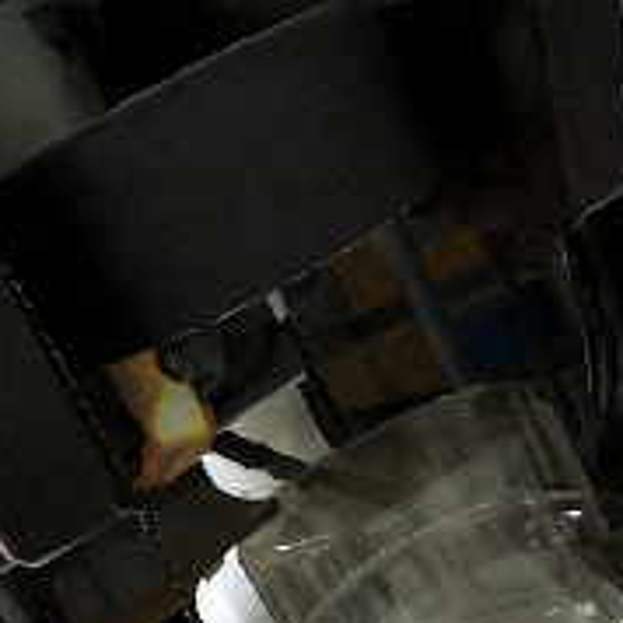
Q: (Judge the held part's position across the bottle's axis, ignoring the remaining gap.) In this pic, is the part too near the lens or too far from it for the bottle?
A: Too far
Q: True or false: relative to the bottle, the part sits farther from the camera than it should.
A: True
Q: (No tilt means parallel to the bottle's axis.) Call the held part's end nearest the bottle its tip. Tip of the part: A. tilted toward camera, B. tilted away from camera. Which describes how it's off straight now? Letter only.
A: B
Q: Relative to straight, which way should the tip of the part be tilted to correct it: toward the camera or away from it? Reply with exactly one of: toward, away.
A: toward
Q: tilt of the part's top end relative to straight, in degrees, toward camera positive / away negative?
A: +8.4°
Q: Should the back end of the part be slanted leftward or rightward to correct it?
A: It should be slanted leftward.
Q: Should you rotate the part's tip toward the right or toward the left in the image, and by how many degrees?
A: Toward the right, 1.9°
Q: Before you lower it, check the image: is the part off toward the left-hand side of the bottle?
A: Yes
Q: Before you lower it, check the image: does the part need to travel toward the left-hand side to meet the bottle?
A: No
